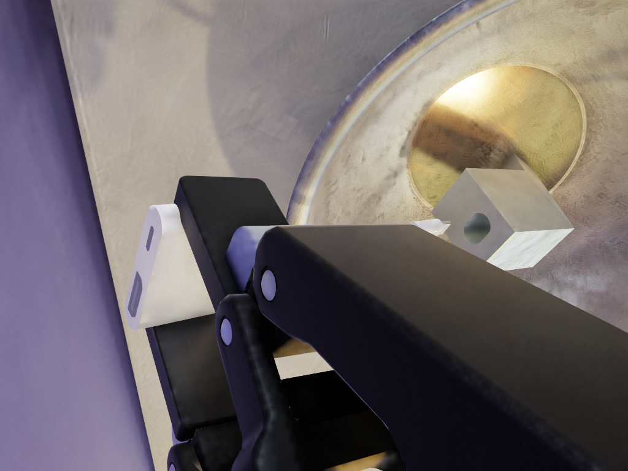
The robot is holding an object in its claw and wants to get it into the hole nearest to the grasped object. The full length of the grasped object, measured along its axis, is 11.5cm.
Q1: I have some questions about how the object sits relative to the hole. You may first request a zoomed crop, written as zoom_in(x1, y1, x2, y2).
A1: zoom_in(420, 180, 530, 290)
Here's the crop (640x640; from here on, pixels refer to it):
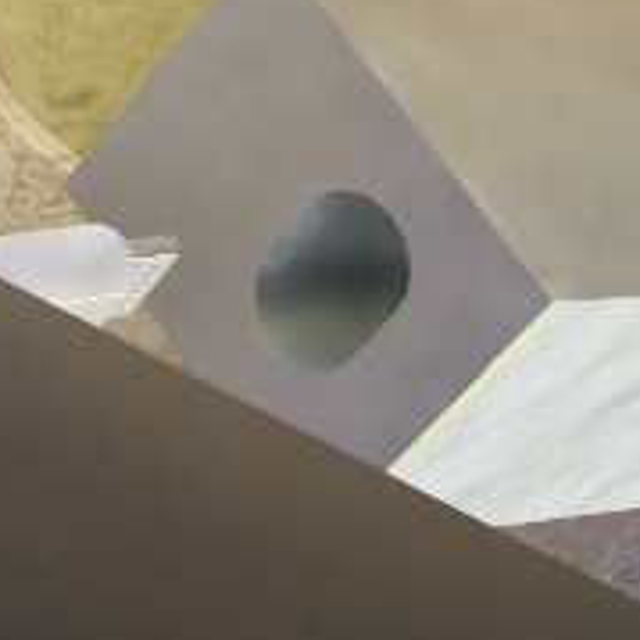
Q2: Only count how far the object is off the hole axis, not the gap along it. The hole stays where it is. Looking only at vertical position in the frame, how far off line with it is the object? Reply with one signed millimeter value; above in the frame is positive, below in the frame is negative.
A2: +1.0 mm
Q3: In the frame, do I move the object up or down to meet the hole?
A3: down
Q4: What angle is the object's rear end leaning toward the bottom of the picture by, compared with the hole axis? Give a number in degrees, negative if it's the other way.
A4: 4
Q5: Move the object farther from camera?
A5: Yes
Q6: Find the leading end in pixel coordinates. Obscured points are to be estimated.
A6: (153,275)
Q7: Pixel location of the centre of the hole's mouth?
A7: (331,281)
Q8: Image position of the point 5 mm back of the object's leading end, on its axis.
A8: (102,282)
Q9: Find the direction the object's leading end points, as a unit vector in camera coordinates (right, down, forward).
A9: [0.77, -0.10, 0.63]
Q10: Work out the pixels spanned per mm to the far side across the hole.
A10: 12.2
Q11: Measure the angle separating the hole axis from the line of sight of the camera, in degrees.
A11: 38 degrees
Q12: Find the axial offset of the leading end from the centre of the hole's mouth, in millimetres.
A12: 21.6 mm
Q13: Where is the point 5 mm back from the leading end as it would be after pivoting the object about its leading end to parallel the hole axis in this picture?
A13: (98,277)
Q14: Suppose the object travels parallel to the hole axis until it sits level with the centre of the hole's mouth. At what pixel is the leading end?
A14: (372,263)
